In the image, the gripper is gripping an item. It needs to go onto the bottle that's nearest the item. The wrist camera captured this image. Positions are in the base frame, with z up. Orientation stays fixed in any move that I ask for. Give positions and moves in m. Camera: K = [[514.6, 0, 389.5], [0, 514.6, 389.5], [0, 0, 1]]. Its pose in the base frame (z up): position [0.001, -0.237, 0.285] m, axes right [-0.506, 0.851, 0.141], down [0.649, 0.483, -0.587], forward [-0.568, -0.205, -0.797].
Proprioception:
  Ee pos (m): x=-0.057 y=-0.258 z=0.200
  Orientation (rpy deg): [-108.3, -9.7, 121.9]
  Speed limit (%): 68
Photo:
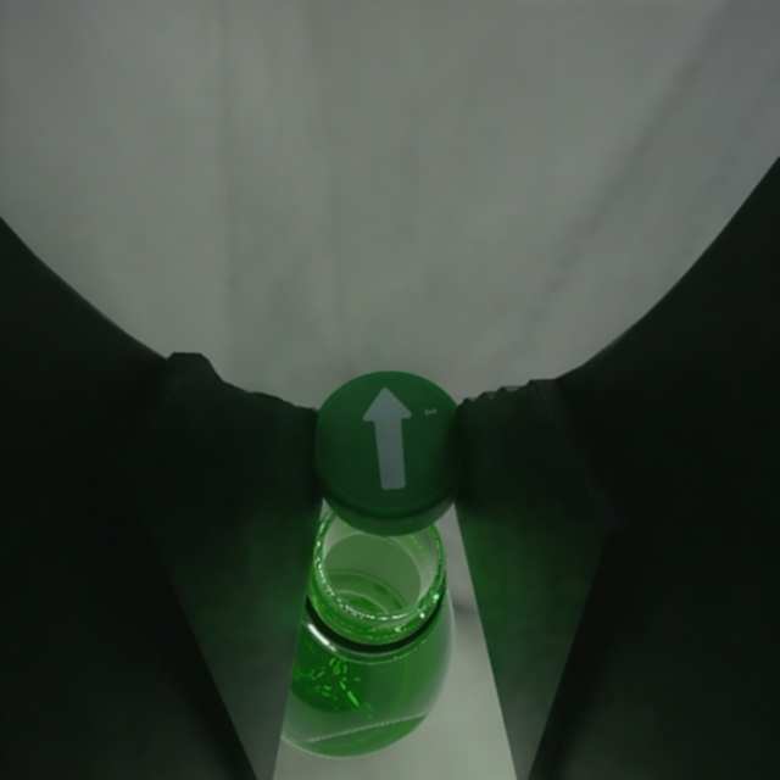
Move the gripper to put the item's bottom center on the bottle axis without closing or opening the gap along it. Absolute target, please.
x=-0.042 y=-0.250 z=0.200

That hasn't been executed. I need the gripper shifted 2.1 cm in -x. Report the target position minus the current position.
x=-0.021 y=0.000 z=0.000
